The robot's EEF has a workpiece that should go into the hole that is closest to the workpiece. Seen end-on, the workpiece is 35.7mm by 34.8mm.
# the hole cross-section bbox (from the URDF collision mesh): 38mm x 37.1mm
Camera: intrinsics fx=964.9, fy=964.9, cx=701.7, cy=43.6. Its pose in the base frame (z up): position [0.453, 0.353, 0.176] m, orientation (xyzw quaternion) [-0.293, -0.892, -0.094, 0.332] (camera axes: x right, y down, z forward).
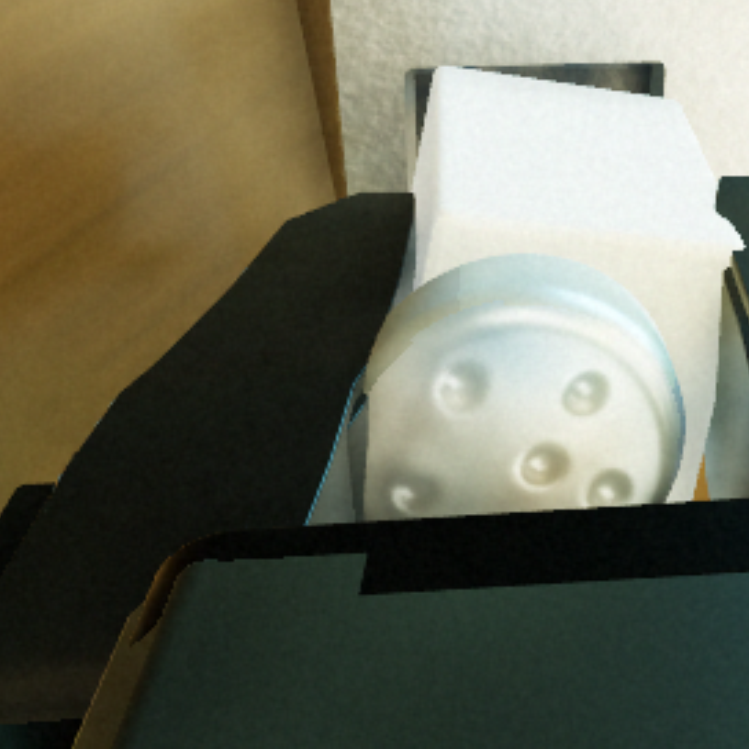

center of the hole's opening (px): (536, 181)
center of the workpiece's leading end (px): (538, 198)
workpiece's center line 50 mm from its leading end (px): (555, 365)
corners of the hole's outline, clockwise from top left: (397, 68), (664, 60), (659, 281), (412, 298)
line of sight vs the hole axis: 26°
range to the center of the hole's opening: 14.7 cm
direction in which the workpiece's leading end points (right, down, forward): [-0.20, -0.15, 0.97]
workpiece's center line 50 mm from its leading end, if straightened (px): (550, 442)
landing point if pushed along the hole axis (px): (537, 180)
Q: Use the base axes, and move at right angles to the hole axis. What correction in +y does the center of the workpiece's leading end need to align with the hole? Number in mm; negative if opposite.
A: 0.1
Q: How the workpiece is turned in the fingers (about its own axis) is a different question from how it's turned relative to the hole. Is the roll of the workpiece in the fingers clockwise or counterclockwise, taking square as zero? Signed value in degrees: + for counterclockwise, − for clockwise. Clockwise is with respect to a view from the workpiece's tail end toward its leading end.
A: -9
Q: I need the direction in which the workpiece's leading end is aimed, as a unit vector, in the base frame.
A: [-0.49, 0.14, -0.86]
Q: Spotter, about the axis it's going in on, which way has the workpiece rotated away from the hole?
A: Clockwise
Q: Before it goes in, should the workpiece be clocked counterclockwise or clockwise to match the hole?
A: counterclockwise
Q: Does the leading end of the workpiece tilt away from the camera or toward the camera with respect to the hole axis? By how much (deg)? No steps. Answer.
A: away, 9°
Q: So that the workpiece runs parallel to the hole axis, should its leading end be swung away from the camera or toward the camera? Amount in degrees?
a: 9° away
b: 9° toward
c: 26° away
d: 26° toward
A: b
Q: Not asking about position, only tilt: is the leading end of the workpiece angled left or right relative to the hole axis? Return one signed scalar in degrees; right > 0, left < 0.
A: -1
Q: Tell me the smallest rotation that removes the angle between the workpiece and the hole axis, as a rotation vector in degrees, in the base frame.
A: [-6, 5, 4]
